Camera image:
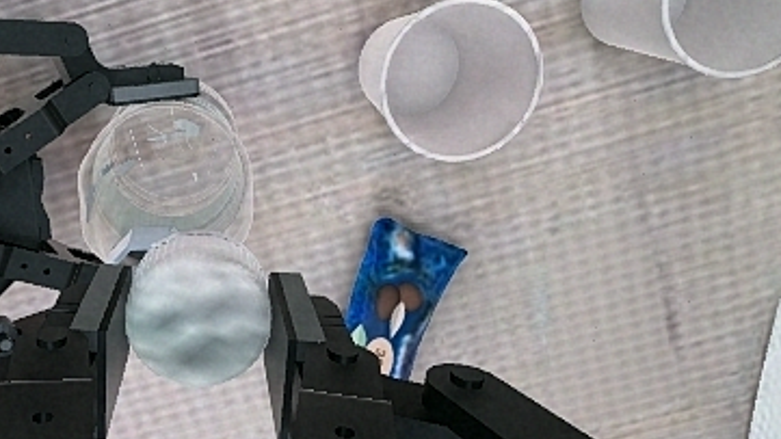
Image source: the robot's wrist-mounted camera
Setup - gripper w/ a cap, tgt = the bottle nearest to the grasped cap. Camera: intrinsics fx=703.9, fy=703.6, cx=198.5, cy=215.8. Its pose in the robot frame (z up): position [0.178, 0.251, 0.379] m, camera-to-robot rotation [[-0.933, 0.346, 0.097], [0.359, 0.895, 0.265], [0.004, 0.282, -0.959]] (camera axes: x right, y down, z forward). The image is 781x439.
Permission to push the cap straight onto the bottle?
Not yet. Shift the cap 11.2 mm left and 2.7 mm to the far side. Then push it straight on.
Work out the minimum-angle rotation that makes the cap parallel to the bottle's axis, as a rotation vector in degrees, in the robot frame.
[0, -2, 0]
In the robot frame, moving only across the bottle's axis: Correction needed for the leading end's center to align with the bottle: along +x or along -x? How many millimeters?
+x, 11.3 mm
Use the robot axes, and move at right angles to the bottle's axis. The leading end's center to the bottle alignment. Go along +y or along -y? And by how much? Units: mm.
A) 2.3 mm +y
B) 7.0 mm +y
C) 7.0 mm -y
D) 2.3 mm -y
D
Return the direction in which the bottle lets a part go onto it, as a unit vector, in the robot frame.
[0.00, 0.00, -1.00]
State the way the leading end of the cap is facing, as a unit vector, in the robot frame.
[-0.03, 0.00, -1.00]
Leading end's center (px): [199, 292]
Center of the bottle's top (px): [152, 291]
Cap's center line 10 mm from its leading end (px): [198, 310]
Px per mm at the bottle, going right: 4.1
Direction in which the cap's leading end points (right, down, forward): [0.02, -0.29, 0.96]
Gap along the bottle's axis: 5.6 mm
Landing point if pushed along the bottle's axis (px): [199, 283]
